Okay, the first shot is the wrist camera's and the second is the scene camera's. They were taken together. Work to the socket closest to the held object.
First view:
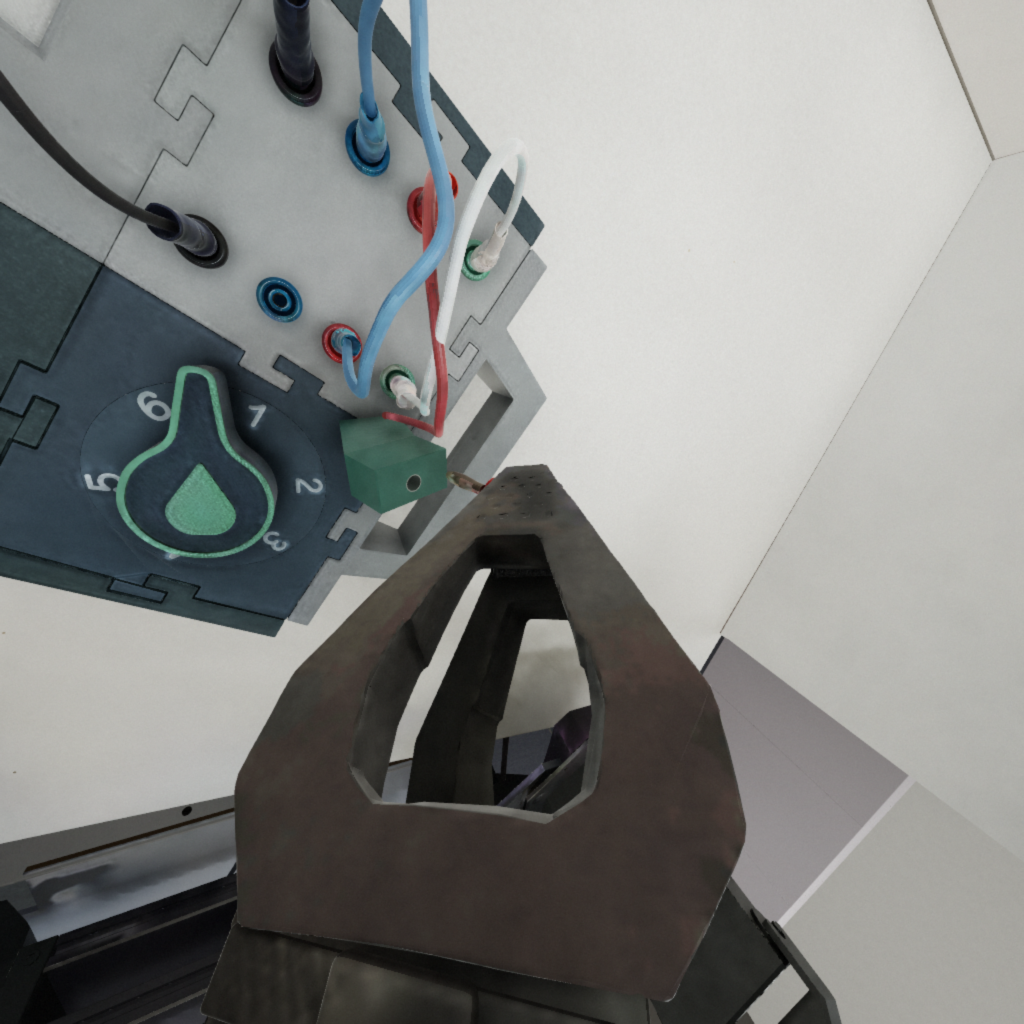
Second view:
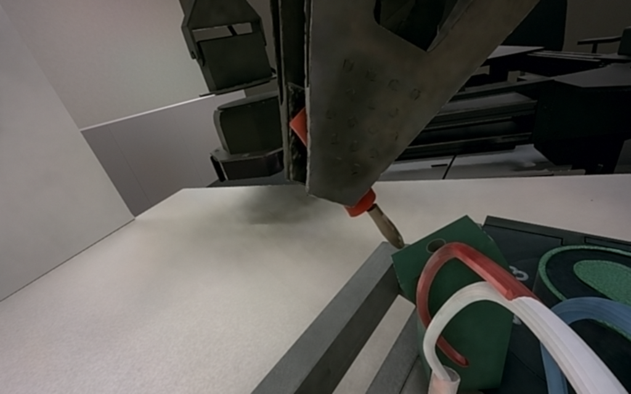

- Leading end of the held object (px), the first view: [448, 474]
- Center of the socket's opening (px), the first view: [413, 483]
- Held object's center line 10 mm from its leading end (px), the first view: [471, 485]
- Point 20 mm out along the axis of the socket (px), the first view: [458, 506]
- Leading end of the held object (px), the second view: [400, 246]
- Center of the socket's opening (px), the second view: [435, 245]
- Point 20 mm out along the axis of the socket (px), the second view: [399, 192]
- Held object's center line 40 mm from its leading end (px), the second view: [314, 125]
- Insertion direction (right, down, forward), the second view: [0.60, 0.75, 0.27]
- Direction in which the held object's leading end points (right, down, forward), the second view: [0.59, 0.76, 0.27]
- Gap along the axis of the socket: 7 mm
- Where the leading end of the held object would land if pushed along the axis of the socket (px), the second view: [414, 264]
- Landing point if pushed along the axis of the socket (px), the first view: [433, 467]
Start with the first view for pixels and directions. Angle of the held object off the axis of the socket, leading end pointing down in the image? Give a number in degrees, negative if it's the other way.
0
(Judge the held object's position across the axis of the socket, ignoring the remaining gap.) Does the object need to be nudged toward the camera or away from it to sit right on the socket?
Toward it
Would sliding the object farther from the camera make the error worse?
Yes
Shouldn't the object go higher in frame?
No
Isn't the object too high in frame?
Yes
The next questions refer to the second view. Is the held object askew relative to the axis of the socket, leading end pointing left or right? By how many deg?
Left, 1°
